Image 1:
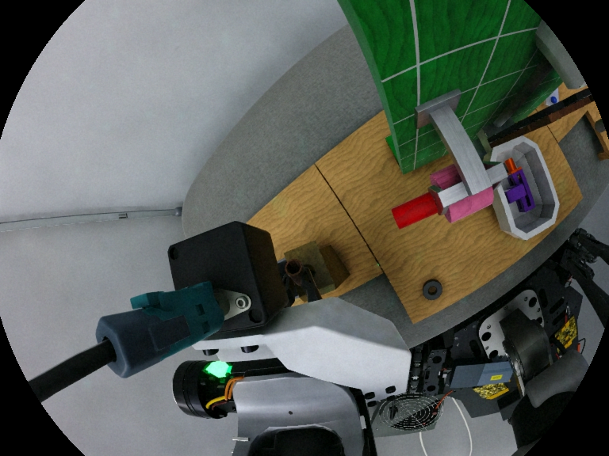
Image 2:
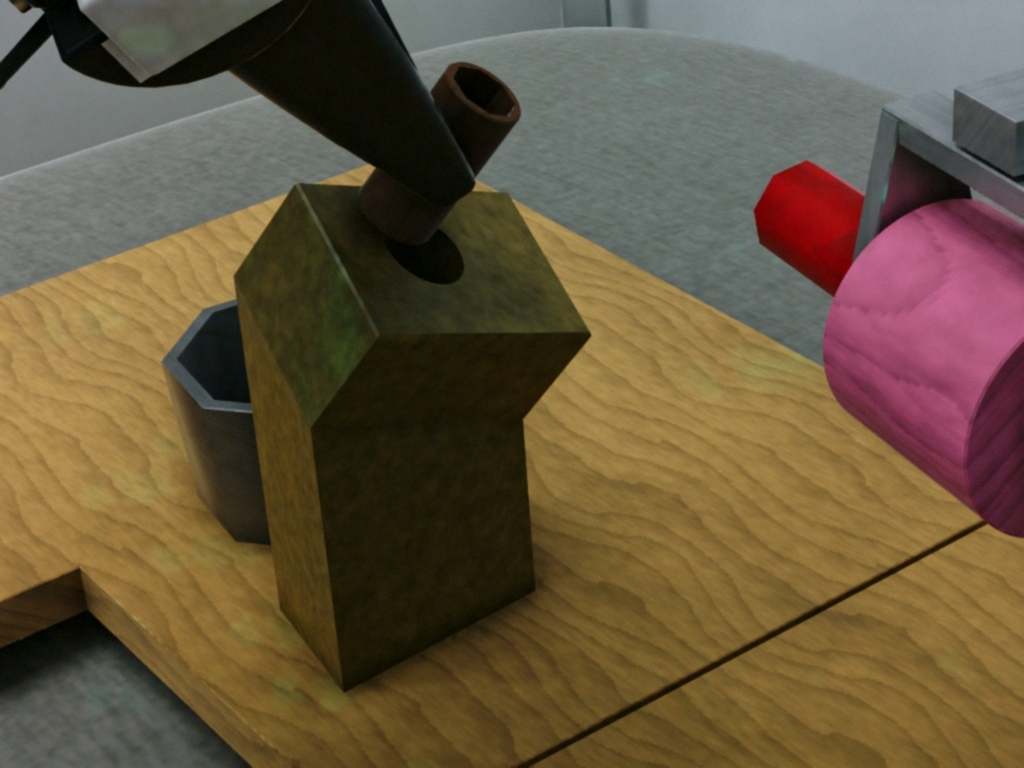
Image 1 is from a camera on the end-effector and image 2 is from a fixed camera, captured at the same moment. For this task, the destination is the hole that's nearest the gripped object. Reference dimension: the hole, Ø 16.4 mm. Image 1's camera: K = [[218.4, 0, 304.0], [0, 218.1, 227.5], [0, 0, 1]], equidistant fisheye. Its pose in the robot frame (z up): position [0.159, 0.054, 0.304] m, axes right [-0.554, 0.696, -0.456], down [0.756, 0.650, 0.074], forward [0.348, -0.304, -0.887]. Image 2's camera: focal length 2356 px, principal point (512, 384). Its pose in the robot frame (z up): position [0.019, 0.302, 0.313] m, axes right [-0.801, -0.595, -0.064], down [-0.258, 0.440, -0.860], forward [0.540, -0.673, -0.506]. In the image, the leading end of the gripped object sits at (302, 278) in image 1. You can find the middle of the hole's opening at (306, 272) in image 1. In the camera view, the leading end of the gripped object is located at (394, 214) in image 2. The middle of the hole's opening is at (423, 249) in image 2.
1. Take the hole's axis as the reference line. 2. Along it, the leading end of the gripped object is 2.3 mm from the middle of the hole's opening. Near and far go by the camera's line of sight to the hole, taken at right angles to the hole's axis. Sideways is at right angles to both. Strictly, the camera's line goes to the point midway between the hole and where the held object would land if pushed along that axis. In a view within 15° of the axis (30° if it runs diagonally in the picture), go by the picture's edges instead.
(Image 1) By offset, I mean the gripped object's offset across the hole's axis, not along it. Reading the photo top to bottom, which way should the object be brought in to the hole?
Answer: Toward the top
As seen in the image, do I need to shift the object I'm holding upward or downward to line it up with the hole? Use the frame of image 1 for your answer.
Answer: upward
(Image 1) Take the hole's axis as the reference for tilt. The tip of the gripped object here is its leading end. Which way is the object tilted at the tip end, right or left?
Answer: Right
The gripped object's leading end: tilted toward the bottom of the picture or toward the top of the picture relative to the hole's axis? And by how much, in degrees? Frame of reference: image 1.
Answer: 2.4 deg down
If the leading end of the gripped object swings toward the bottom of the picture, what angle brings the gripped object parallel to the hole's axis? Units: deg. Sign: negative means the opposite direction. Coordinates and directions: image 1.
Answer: -2.4
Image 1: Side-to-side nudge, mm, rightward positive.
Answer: 3.9 mm
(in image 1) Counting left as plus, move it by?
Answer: -3.9 mm
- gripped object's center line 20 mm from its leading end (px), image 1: (296, 271)
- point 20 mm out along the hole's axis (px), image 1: (302, 265)
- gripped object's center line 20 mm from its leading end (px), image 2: (453, 133)
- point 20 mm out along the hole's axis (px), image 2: (480, 171)
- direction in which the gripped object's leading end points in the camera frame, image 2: [-0.54, 0.66, 0.53]
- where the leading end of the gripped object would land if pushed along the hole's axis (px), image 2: (387, 223)
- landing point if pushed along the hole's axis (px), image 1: (302, 279)
